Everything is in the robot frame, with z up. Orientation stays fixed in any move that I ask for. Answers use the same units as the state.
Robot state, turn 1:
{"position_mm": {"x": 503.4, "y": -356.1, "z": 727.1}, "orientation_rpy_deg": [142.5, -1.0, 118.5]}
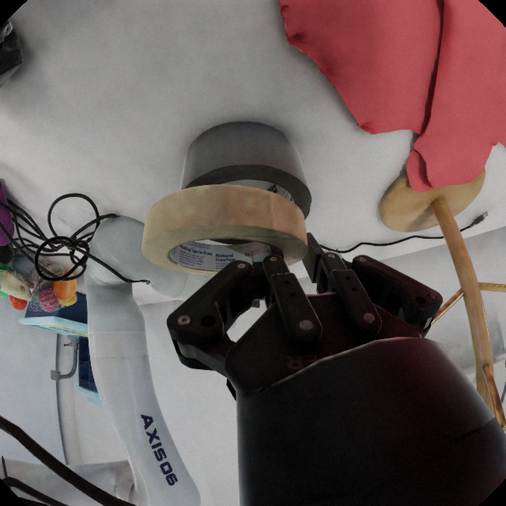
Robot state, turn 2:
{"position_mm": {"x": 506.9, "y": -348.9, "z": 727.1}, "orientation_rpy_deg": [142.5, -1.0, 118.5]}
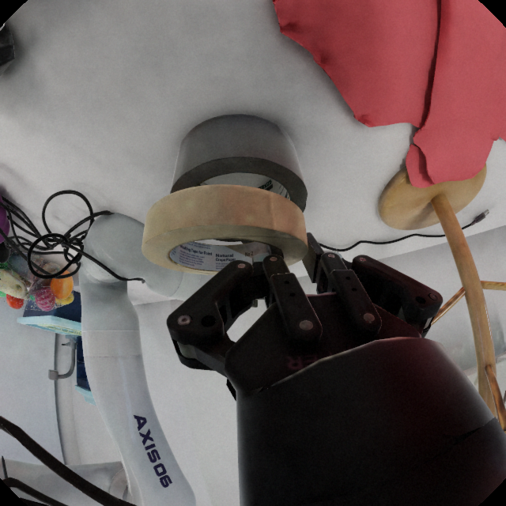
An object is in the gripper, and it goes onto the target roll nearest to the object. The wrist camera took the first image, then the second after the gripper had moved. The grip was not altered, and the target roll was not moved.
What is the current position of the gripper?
{"x": 506.9, "y": -348.9, "z": 727.1}

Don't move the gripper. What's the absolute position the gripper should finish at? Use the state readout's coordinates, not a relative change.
{"x": 506.9, "y": -348.9, "z": 727.1}

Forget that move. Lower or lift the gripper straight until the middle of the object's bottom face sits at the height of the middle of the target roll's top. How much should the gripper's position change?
{"x": 0.0, "y": 0.0, "z": -10.0}

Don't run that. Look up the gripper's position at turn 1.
{"x": 503.4, "y": -356.1, "z": 727.1}
